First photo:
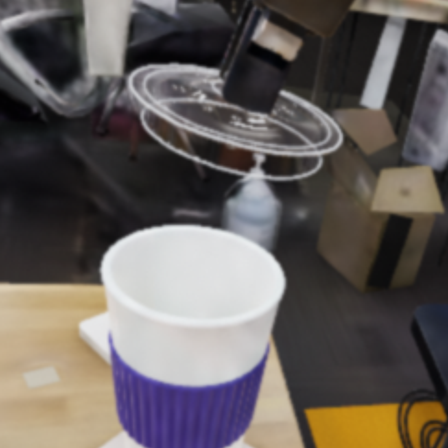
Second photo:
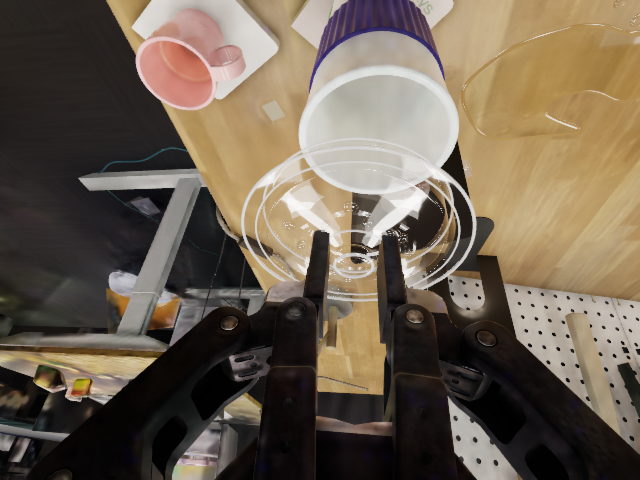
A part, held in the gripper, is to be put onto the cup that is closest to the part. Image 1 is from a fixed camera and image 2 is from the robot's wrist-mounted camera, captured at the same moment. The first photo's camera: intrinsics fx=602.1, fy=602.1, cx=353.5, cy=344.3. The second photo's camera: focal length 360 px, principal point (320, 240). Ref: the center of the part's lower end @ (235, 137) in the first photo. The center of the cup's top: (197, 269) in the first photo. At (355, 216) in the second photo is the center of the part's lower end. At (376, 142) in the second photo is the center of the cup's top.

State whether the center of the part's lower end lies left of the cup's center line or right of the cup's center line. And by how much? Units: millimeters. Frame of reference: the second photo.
10.4 mm left
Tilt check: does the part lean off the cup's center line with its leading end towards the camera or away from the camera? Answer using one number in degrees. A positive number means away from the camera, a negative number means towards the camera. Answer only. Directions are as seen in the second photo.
5
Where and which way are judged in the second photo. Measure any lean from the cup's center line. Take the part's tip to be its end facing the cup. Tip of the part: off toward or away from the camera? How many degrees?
Away, 5°
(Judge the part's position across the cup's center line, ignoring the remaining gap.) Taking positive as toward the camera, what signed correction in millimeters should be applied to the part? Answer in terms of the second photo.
-14.1 mm
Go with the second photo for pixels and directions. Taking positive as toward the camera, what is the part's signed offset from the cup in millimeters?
+14.1 mm
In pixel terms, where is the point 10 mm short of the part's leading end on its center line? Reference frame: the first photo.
(239, 116)
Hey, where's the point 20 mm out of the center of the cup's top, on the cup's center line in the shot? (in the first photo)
(199, 234)
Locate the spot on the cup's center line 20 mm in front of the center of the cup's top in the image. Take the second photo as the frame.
(376, 166)
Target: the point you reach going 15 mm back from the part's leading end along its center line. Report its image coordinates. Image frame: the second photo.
(354, 242)
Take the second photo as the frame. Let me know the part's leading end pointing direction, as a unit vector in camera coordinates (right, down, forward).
[0.09, -0.76, 0.64]
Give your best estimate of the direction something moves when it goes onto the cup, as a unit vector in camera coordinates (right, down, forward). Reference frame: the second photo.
[0.07, -0.82, 0.57]
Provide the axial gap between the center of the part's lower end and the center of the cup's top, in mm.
65.7
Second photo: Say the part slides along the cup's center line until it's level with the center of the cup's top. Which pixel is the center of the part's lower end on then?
(357, 122)
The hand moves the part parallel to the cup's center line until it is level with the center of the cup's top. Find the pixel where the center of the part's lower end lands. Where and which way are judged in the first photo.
(223, 259)
